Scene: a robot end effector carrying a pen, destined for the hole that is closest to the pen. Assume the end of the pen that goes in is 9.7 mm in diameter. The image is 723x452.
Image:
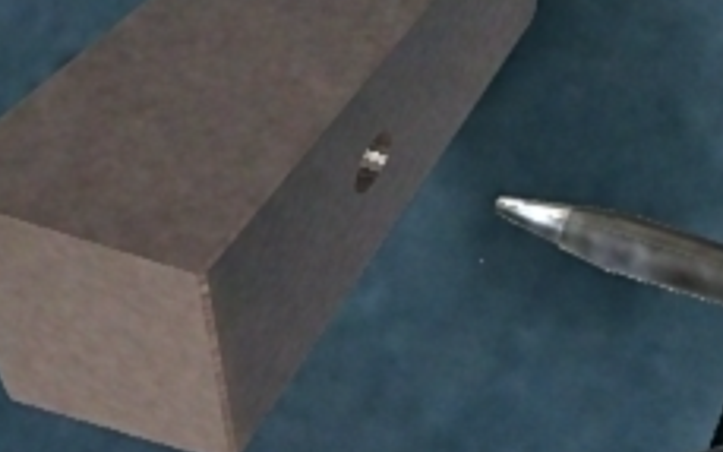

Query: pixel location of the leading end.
[498, 204]
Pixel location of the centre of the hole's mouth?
[373, 162]
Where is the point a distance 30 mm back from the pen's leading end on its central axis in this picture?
[668, 256]
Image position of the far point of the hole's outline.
[383, 165]
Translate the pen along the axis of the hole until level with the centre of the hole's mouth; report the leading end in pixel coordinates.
[389, 168]
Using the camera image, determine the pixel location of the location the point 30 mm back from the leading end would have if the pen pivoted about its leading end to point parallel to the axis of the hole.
[668, 259]
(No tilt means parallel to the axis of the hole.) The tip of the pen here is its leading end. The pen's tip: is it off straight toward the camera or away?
Away, by 7°.
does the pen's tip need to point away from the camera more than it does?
no
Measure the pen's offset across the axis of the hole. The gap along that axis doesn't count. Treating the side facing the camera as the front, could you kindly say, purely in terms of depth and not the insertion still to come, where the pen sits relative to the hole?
Behind it
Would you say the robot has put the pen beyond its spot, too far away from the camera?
Yes
